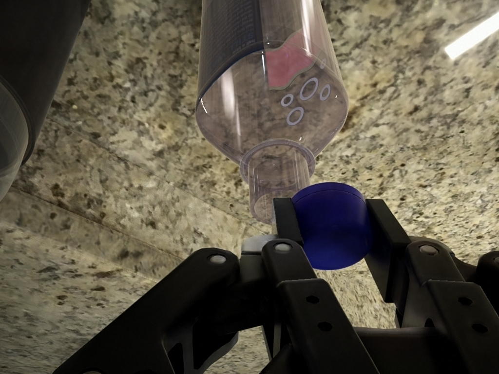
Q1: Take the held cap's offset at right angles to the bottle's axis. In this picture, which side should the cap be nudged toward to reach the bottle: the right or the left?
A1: It should be nudged toward the left.
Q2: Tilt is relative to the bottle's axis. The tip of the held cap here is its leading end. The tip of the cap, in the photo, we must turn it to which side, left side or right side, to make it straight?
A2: left
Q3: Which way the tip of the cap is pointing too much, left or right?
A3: It points too much to the right.
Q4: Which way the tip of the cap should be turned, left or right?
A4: It should be turned to the left.
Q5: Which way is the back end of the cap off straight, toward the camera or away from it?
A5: Toward the camera, by 4°.
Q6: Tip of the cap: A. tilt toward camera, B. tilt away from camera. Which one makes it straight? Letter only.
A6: A
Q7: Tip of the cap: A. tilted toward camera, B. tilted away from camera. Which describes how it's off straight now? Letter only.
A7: B
